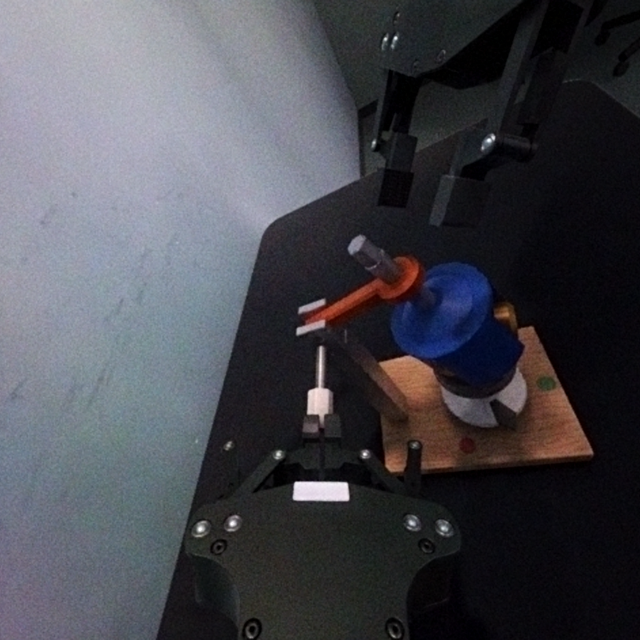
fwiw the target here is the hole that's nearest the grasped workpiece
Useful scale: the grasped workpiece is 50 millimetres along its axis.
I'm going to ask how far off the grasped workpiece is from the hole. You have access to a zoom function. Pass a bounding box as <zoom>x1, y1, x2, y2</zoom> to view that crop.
<zoom>290, 320, 390, 420</zoom>
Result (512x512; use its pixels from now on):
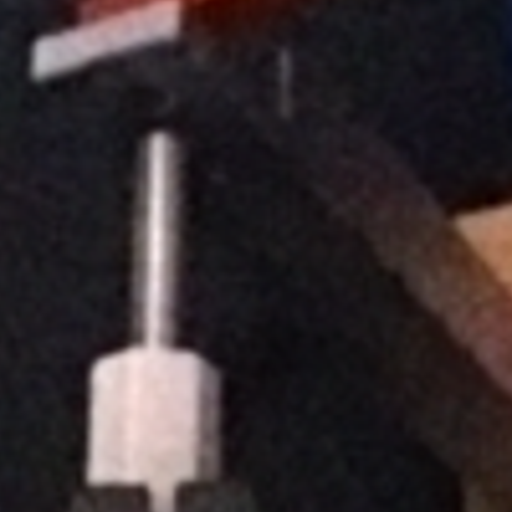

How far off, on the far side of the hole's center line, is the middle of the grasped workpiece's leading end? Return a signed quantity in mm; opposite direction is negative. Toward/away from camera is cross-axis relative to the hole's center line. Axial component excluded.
4

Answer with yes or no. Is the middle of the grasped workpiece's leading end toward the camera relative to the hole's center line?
No

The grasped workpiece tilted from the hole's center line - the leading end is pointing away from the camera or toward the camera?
Toward

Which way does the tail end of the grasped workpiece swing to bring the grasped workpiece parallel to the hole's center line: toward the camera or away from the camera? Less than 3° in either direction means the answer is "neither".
Toward

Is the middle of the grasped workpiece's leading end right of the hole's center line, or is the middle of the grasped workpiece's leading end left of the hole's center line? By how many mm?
Right, 2 mm

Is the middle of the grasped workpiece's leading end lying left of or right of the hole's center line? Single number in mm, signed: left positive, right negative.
-2
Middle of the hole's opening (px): (144, 99)
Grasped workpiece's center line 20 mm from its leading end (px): (158, 297)
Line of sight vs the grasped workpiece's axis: 66°
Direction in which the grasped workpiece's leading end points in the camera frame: [0.03, -0.87, 0.49]
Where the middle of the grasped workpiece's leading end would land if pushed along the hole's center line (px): (163, 119)
